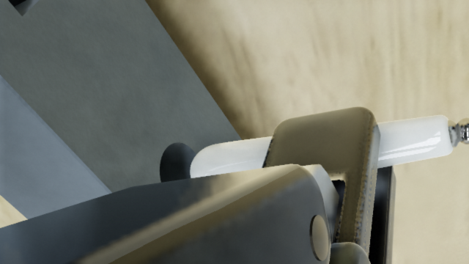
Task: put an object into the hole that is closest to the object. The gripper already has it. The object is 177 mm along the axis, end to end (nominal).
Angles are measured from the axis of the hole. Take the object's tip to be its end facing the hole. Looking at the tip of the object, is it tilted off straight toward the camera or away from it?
Toward
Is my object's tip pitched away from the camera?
No.
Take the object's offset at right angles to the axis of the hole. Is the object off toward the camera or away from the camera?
toward the camera
